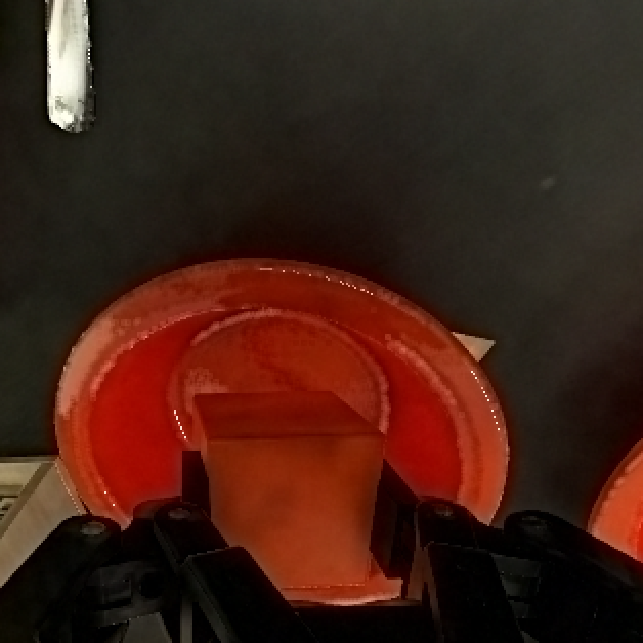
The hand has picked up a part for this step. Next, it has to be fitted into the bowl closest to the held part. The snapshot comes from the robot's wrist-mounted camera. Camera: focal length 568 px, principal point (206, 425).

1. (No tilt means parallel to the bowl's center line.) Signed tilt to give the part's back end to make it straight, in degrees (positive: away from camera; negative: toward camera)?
+18°

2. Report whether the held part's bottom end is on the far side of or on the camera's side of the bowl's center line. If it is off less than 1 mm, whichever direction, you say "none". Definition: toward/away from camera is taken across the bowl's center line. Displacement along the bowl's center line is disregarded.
camera's side

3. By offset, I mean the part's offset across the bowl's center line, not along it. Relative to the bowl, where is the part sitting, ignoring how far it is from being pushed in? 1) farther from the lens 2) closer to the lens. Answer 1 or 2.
2

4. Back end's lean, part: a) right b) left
a

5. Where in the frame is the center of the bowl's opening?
(259, 478)

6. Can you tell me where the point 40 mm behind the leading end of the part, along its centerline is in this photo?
(280, 516)

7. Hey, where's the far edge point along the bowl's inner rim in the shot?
(233, 588)

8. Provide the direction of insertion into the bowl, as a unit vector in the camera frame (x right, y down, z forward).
[0.22, -0.60, 0.77]

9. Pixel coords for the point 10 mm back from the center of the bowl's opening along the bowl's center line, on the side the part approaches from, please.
(255, 495)

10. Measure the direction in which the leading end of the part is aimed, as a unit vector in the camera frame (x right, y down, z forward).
[-0.05, -0.37, 0.93]

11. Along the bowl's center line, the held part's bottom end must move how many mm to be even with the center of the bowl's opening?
18.9 mm

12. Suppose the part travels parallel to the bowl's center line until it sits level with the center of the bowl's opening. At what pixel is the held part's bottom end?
(268, 423)
